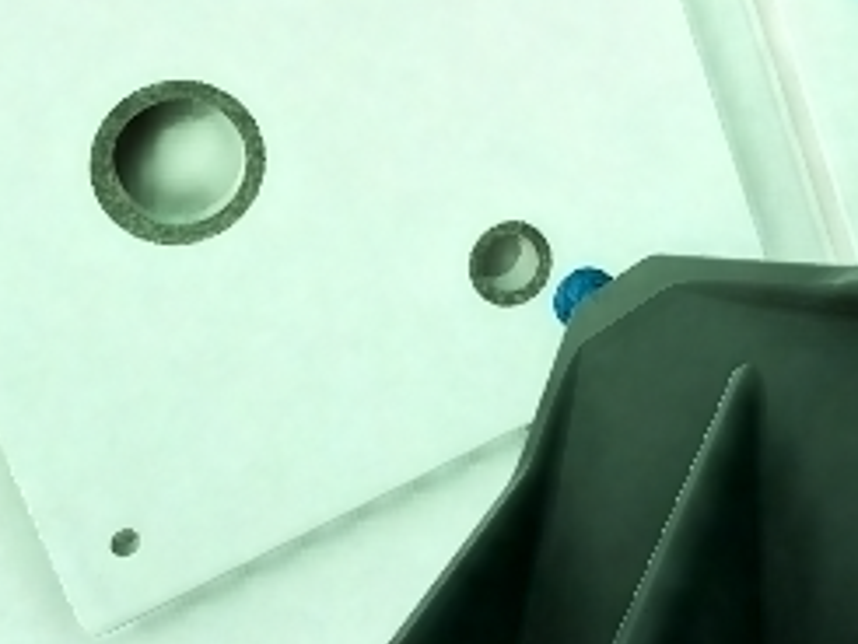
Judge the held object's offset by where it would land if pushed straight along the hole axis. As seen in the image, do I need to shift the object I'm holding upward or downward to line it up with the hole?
downward

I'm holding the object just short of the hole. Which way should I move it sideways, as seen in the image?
Left.

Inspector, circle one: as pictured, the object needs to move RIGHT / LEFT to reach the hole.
Left

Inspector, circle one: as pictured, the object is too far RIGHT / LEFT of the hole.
Right
